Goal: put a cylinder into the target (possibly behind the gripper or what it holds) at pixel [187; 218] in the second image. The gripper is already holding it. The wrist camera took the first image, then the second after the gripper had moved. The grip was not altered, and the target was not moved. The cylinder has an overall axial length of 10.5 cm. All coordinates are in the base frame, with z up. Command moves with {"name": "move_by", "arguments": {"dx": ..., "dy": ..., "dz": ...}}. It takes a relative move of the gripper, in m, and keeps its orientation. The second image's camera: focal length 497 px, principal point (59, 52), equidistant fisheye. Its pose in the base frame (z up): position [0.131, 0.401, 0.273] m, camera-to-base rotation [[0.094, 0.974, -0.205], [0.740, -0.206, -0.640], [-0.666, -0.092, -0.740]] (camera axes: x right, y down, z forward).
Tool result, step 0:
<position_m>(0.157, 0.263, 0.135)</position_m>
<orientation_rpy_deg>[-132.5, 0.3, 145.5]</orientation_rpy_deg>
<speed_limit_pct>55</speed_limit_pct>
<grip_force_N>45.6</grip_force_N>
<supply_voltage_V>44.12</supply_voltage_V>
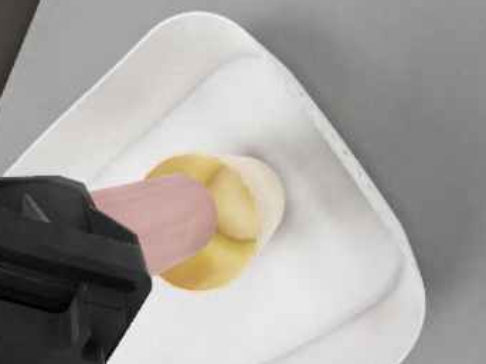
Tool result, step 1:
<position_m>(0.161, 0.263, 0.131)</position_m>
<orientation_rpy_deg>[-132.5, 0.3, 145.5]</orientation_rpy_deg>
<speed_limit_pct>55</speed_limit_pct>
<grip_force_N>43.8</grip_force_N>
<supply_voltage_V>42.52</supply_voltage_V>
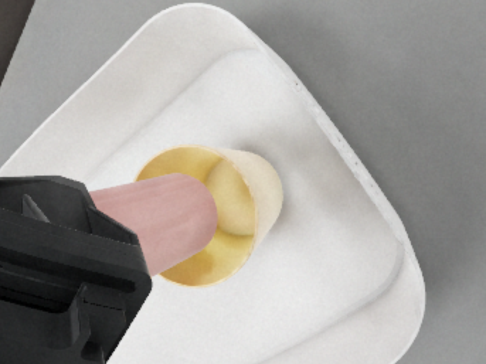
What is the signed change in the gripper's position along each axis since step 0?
(0.004, 0.000, -0.004)

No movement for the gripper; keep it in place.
{"name": "move_by", "arguments": {"dx": 0.000, "dy": 0.000, "dz": 0.000}}

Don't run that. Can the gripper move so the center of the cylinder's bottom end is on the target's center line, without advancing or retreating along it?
{"name": "move_by", "arguments": {"dx": 0.002, "dy": 0.005, "dz": 0.000}}

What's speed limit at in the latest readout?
55%
